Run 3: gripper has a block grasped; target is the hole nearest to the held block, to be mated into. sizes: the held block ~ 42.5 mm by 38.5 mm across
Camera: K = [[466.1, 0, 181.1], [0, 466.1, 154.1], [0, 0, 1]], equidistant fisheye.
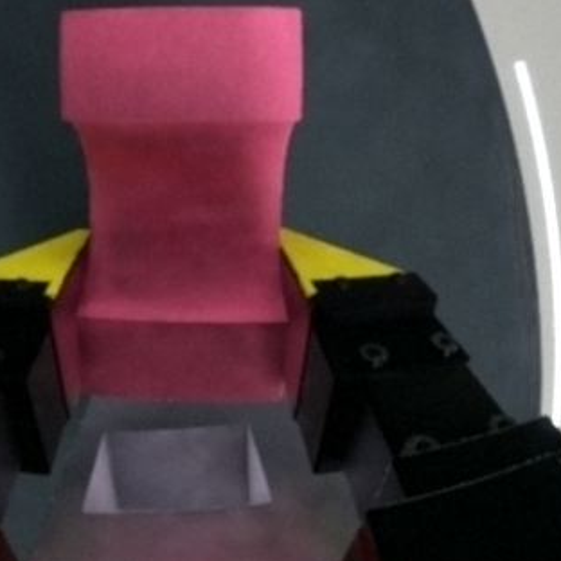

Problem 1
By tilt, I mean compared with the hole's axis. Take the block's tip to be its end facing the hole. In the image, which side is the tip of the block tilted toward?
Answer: Left

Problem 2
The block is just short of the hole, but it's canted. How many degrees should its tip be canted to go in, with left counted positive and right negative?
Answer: -4°

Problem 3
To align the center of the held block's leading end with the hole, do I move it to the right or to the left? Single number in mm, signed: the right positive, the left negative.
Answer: -4.7

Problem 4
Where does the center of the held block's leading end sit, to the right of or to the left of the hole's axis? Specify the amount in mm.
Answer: Right, 4.7 mm

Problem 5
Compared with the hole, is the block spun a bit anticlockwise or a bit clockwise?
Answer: clockwise

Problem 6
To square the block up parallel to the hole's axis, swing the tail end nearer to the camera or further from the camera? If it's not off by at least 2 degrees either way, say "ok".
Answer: Further

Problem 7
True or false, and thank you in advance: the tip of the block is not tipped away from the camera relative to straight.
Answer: False

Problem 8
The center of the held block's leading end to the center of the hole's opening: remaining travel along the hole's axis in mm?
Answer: 35.8 mm

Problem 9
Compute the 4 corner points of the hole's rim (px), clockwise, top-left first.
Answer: [104, 431], [248, 422], [272, 502], [81, 512]

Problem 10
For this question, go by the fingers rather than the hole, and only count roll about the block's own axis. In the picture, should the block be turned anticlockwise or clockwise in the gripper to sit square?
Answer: anticlockwise

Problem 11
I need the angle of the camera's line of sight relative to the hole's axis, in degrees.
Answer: 55 degrees

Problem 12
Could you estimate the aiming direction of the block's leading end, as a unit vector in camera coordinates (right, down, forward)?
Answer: [0.00, 0.99, 0.13]

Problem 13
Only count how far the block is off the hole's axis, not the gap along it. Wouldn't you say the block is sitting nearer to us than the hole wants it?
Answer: Yes

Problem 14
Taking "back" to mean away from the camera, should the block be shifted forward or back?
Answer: back

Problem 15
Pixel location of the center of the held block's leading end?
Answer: [184, 353]

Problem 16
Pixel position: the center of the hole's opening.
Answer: [176, 465]

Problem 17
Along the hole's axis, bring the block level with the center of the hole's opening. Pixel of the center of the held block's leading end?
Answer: [194, 470]

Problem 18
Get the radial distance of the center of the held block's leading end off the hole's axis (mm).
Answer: 5.6 mm

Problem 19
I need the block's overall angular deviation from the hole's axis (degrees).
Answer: 11 degrees
